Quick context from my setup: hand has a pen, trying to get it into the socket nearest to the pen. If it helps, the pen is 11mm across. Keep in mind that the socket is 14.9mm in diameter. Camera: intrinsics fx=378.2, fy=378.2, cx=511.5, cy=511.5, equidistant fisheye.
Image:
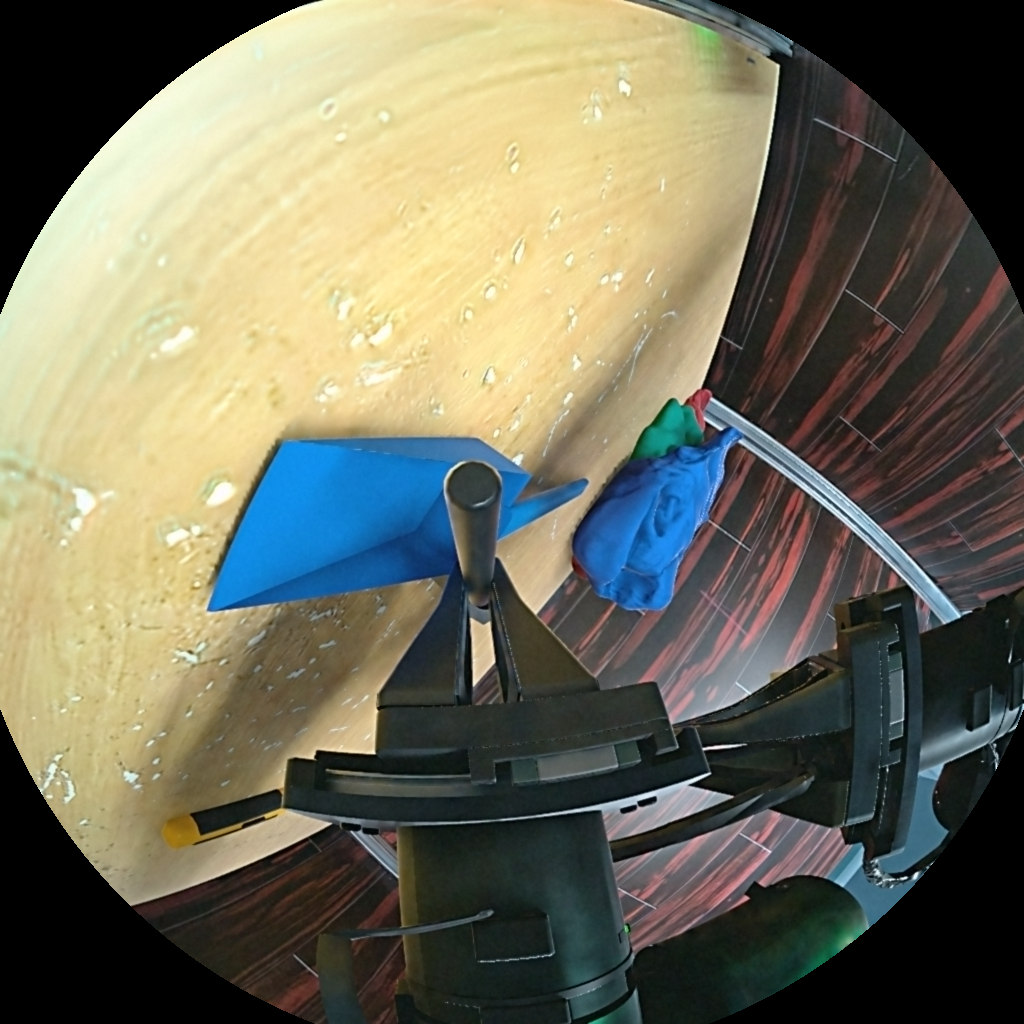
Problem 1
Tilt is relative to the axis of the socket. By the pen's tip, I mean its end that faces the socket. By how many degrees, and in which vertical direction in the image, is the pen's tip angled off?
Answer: 10.8° down

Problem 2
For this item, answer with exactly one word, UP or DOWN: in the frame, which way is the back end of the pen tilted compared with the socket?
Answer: UP

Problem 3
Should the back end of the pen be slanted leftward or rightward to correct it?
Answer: It should be slanted leftward.

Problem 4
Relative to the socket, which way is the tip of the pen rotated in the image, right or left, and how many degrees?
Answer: Left, 4.6 degrees
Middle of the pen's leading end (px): (479, 595)
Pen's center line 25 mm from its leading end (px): (478, 585)
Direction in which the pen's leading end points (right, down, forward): [-0.07, 0.38, 0.92]
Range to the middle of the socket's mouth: 19.2 cm

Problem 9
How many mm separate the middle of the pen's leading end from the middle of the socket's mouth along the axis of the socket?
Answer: Unclear from nearly end-on: about 3 to 23 mm. A look from the side would settle it.
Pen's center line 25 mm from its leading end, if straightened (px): (473, 596)
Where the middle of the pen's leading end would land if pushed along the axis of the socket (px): (481, 595)
